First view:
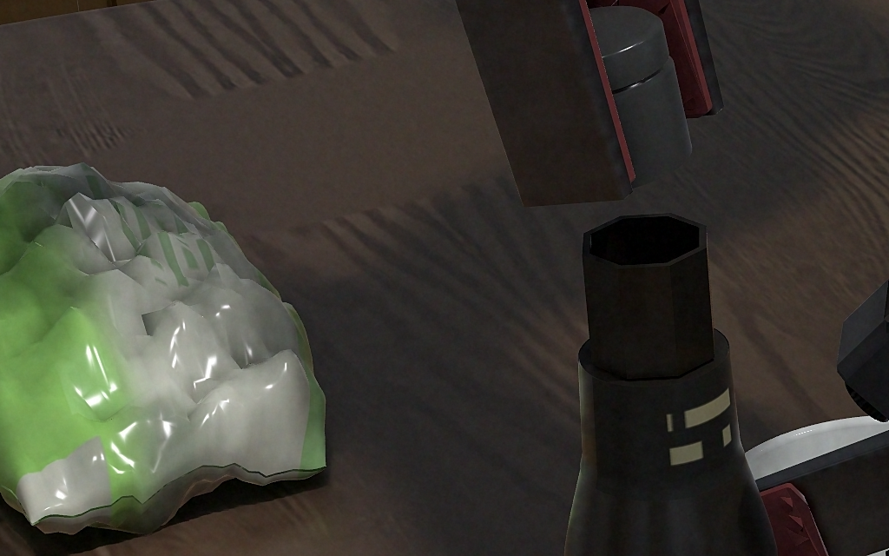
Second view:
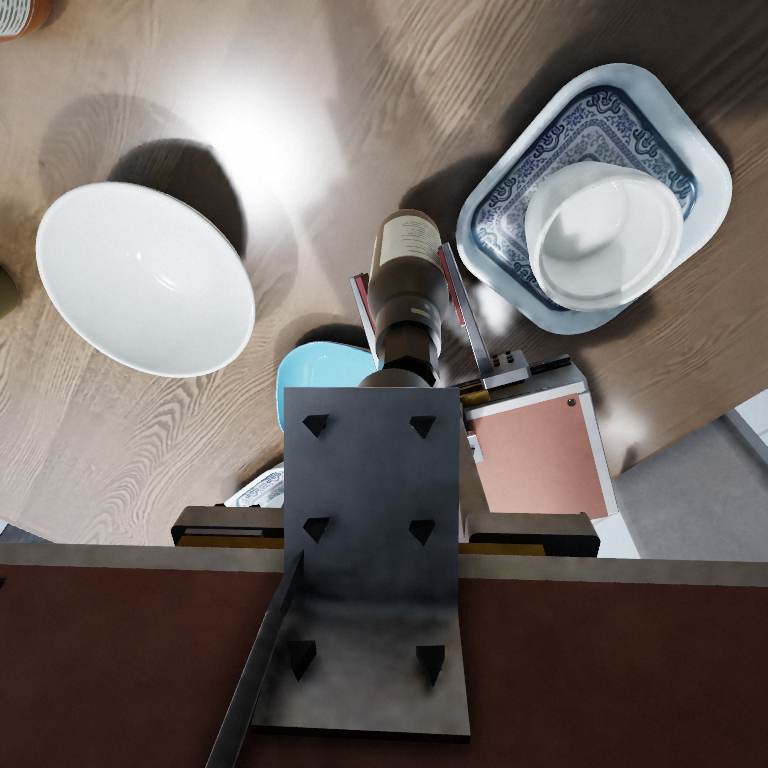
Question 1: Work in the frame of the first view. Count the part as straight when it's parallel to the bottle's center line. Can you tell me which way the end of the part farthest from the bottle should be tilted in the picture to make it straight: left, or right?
Right
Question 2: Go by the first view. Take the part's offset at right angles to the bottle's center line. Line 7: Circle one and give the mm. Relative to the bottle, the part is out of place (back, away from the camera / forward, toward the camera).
Forward, toward the camera, 3.5 mm
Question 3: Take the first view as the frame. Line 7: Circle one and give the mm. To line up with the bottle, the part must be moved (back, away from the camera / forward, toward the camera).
Back, away from the camera, 3.5 mm
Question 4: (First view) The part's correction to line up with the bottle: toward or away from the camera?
Away
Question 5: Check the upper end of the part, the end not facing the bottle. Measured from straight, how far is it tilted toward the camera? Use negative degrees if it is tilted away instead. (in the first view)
-3.4°
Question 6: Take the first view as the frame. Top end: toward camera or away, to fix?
toward
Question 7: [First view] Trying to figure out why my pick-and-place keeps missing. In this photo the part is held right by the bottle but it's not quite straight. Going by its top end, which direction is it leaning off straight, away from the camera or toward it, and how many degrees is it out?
Away from the camera, 3.4°
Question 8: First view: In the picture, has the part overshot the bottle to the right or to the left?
It has overshot to the left.
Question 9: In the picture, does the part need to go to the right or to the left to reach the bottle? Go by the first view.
It needs to go to the right.
